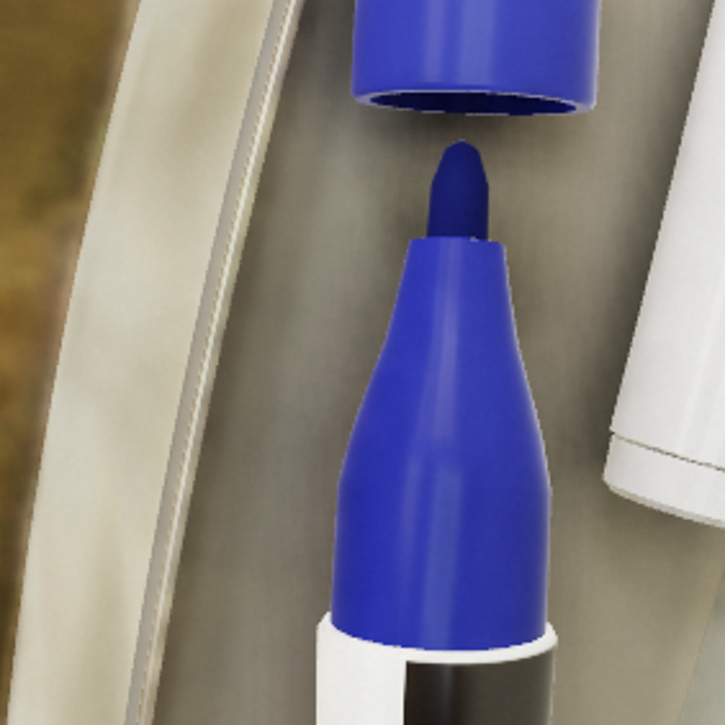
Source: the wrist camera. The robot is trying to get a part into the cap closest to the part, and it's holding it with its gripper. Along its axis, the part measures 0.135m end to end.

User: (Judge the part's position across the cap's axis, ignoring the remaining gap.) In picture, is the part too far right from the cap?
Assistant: No

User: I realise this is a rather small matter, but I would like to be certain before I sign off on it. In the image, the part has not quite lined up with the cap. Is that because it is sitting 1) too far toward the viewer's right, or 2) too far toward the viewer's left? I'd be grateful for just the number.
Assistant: 2

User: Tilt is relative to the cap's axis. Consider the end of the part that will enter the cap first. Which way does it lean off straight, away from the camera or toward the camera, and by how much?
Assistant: Away from the camera, 7°

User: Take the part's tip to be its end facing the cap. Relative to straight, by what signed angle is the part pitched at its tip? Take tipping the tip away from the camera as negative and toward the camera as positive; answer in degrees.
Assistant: -7°

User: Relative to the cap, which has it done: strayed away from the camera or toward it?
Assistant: toward

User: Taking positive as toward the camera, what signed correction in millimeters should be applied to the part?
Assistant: -5.1 mm

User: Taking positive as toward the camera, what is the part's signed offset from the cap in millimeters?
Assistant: +5.1 mm
